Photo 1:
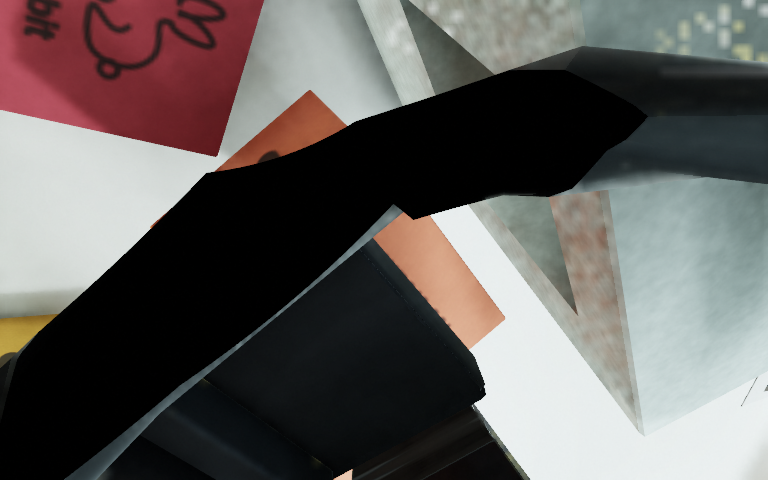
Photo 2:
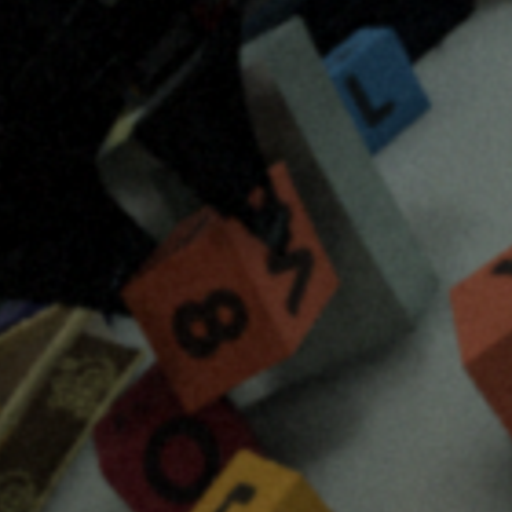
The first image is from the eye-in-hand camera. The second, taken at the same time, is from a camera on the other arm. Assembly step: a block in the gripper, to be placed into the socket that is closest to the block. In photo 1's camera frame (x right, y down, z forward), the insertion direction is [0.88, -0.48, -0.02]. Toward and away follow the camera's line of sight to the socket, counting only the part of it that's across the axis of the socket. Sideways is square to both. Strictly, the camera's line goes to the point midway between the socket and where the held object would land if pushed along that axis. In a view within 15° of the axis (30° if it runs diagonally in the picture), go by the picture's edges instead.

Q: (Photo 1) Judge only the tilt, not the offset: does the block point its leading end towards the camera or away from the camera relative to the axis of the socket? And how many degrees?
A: 1° away
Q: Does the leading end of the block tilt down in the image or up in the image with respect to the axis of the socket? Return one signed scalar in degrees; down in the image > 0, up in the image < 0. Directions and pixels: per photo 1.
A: -12
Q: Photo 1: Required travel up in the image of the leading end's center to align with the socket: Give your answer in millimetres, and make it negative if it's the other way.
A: 1.6
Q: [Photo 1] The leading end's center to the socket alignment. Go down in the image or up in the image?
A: up
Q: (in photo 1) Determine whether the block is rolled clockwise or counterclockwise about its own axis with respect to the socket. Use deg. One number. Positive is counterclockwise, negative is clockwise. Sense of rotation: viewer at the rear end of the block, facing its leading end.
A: 0
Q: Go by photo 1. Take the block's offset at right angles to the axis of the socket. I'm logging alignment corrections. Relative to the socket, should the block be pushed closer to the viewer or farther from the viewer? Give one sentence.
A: It should be pushed closer to the viewer.
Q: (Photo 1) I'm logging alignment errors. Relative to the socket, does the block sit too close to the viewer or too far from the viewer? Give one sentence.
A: It sits too far from the viewer.
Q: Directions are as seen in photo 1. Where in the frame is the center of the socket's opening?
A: [485, 150]
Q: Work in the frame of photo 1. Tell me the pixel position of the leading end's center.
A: [407, 202]
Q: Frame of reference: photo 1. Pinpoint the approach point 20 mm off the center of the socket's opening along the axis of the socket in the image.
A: [392, 201]
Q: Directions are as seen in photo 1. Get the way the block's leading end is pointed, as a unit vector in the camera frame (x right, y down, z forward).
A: [0.76, -0.65, -0.01]
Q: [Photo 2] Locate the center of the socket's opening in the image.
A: [224, 203]
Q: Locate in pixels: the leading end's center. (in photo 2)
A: [258, 252]
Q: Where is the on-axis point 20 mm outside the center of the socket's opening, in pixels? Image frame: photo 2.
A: [200, 237]
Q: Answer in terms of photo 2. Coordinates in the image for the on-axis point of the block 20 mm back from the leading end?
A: [237, 279]
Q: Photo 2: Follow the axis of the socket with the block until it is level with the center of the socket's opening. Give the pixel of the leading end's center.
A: [277, 224]
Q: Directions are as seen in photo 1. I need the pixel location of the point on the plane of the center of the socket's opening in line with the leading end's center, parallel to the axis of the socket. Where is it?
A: [470, 167]
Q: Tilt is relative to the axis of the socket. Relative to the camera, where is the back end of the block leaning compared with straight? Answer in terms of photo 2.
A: Toward the camera
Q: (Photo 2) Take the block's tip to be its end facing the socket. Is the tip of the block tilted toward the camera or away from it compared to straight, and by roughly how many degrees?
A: Away from the camera, 11°
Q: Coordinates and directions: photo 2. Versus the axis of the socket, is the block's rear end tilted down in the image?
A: no
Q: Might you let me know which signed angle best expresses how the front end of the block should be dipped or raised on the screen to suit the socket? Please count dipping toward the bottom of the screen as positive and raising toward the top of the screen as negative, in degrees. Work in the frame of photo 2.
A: -4°
